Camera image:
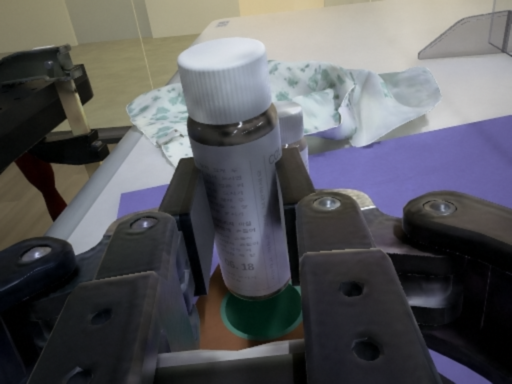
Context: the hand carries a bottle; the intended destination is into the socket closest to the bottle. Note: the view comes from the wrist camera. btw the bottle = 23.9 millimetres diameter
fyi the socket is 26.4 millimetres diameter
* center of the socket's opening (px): (263, 304)
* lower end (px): (258, 275)
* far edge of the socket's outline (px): (259, 278)
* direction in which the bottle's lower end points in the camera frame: [0.12, 0.79, 0.60]
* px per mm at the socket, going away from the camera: 2.2
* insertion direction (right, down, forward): [0.11, 0.85, 0.51]
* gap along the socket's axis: 7.7 mm
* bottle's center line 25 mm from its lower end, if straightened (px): (249, 215)
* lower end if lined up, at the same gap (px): (261, 288)
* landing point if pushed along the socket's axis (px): (260, 291)

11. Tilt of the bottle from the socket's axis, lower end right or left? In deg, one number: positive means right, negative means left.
1

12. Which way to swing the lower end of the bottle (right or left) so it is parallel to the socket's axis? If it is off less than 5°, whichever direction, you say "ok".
ok

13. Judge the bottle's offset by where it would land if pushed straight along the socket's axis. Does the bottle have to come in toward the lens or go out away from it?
in

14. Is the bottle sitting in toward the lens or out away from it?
out

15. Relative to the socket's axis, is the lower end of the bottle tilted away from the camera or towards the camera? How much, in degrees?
6° away

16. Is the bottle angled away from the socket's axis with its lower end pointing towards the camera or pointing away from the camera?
away

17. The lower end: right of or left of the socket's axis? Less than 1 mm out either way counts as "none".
none
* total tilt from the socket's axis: 6°
